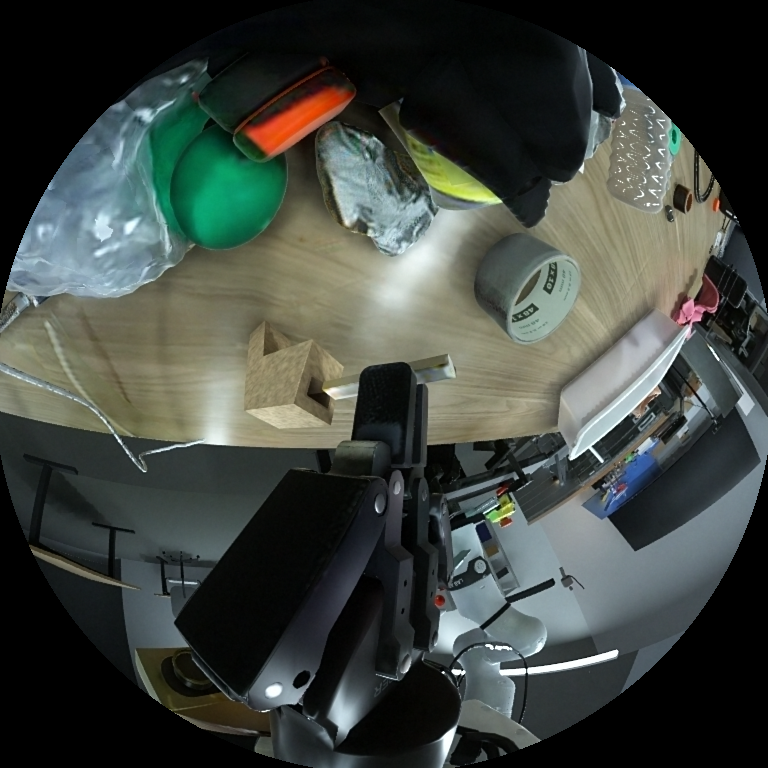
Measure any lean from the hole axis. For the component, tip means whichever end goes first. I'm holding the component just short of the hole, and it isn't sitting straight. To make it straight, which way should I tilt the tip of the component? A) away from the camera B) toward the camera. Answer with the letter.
A
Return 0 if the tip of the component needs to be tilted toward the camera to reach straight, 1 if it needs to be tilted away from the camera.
1
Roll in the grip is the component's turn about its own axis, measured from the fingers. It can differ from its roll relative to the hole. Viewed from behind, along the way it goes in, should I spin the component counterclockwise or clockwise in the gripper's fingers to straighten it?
counterclockwise
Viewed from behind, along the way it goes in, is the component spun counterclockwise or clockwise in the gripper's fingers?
clockwise
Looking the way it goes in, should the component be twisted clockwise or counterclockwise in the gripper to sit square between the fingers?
It should be twisted counterclockwise in the gripper.
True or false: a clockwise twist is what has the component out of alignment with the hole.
True
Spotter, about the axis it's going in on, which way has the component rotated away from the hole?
Clockwise
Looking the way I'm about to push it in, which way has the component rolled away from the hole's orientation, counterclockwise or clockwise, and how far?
Clockwise, 6°.
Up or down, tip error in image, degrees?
Down 2°
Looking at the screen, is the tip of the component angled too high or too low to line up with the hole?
Too low
